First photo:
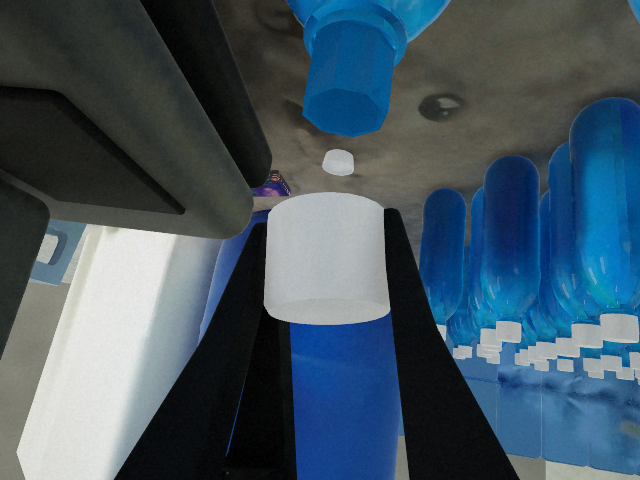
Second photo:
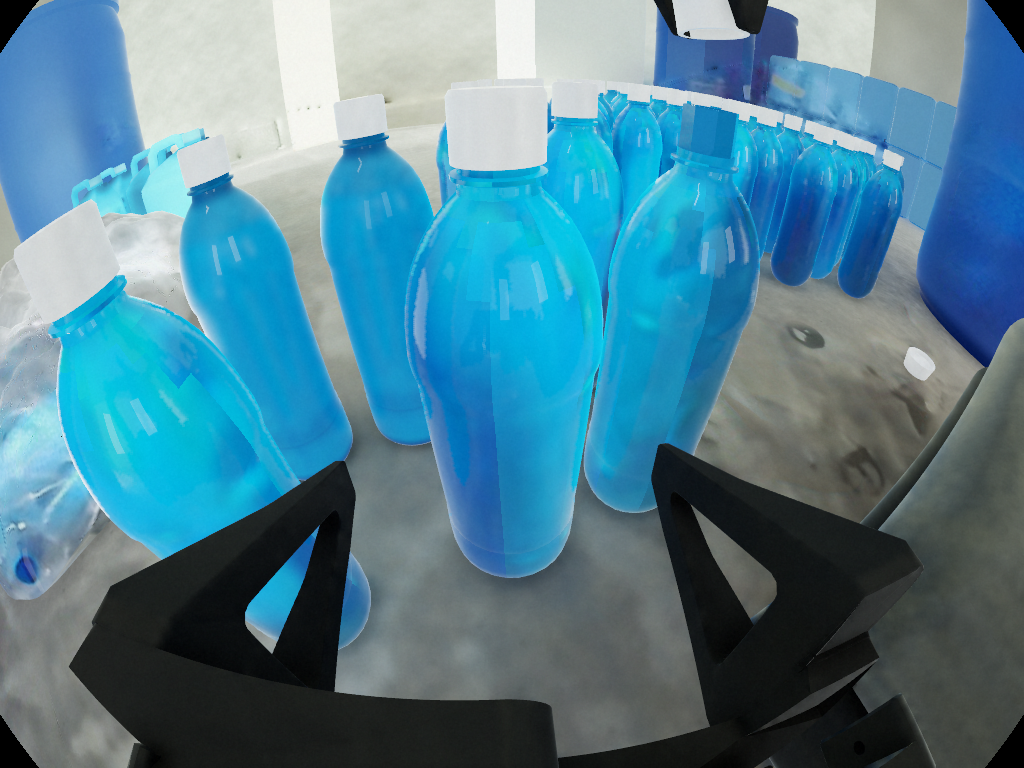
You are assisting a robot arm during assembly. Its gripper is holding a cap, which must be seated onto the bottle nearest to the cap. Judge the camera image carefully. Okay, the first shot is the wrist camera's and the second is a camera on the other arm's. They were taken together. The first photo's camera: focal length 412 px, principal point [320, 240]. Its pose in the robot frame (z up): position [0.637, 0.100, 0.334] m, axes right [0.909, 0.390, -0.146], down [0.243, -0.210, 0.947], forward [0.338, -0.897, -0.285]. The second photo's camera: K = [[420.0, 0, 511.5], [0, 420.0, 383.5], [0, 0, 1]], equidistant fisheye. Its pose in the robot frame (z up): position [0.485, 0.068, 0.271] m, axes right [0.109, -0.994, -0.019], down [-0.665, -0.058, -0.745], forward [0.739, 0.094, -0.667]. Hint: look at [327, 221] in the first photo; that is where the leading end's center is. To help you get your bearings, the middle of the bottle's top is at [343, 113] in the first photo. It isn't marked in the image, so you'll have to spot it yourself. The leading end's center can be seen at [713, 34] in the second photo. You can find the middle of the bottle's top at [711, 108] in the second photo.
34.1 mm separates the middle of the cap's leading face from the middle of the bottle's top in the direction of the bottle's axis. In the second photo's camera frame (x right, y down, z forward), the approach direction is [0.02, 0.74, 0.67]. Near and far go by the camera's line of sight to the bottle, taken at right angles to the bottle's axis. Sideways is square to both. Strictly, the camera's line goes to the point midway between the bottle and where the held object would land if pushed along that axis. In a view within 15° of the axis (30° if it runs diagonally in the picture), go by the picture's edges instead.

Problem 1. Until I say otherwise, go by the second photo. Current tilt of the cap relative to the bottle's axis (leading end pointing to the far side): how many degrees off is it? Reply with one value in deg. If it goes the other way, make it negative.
-2.7
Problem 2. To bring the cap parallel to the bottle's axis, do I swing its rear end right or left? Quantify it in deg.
Right, 10.1°
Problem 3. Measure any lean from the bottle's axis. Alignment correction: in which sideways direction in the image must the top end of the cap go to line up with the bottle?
Right
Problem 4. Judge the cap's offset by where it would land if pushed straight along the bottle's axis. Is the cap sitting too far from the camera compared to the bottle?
No
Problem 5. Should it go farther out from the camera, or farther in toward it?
Farther out from the camera, 1.6 mm.
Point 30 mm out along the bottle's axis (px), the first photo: [329, 209]
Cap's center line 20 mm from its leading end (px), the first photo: [328, 296]
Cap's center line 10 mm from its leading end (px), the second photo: [710, 12]
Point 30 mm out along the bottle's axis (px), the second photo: [717, 44]
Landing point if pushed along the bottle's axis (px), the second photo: [707, 107]
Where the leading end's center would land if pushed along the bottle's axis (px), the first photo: [344, 108]
